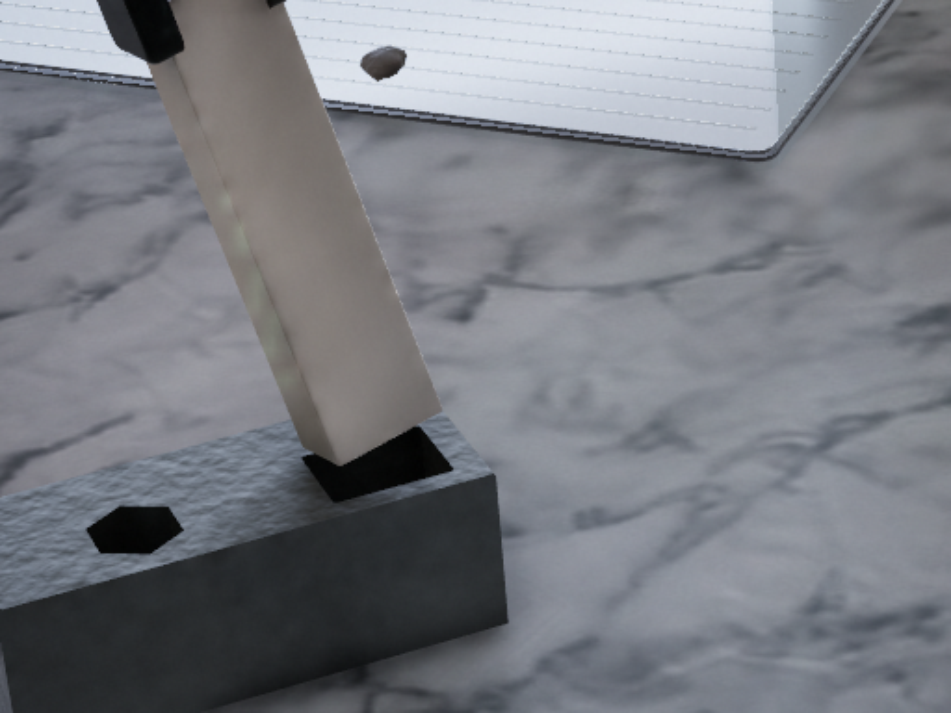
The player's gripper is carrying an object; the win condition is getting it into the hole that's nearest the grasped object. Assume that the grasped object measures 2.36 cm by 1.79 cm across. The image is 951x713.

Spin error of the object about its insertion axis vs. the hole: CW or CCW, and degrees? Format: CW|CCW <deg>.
CCW 7

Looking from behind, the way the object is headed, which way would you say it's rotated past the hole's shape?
Counterclockwise.

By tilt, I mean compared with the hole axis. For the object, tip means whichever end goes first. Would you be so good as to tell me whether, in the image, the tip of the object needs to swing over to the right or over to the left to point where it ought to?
It needs to swing 15° over to the left.

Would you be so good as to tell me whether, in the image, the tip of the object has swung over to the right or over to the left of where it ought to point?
It has swung 15° over to the right.

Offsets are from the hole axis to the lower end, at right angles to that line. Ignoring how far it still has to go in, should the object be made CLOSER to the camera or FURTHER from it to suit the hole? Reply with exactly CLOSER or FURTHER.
CLOSER

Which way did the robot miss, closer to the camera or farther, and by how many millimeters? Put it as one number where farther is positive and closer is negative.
+4.6 mm

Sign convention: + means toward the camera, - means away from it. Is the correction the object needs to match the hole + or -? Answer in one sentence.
The correction is +.

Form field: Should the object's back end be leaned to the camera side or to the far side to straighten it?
The back end should be leaned 10° to the camera side.

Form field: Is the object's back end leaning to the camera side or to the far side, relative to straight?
The back end leans 10° to the far side.
